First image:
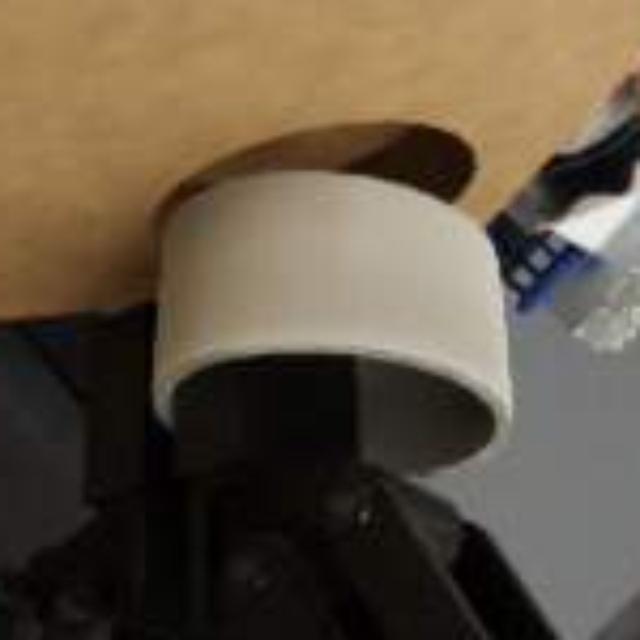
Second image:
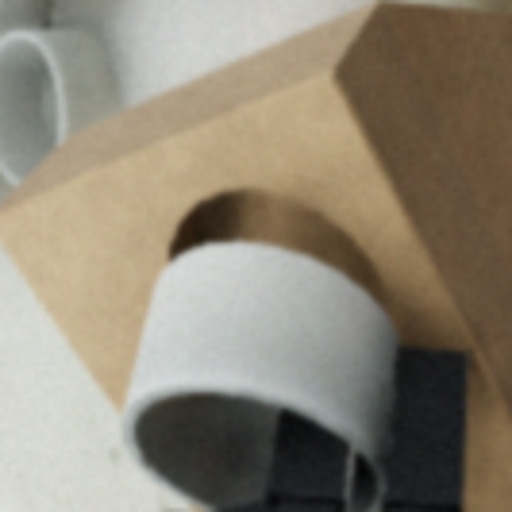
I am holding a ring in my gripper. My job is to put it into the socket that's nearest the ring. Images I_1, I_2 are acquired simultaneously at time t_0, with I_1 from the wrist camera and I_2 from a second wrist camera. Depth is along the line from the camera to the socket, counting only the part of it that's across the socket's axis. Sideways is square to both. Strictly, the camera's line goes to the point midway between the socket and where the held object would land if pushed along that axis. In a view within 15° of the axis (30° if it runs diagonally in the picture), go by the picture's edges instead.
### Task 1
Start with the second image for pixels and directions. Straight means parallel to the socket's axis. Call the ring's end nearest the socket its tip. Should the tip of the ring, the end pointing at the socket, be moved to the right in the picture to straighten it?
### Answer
Yes
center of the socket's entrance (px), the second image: [282, 315]
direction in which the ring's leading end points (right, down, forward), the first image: [0.04, -0.80, 0.60]
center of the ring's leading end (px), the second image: [279, 334]
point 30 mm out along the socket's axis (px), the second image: [201, 487]
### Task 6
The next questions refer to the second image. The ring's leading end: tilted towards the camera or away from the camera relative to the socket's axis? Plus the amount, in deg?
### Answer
14° towards
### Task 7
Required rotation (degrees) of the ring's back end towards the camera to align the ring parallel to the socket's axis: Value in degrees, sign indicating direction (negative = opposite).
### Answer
+14
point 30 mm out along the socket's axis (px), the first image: [414, 484]
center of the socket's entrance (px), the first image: [319, 201]
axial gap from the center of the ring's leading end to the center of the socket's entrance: 5.5 mm
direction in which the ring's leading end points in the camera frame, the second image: [0.05, -0.76, 0.65]
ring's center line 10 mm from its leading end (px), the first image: [335, 347]
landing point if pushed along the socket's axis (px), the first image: [317, 210]
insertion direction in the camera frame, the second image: [0.17, -0.51, 0.84]
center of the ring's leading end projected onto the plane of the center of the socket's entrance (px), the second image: [291, 307]
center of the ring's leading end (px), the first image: [334, 258]
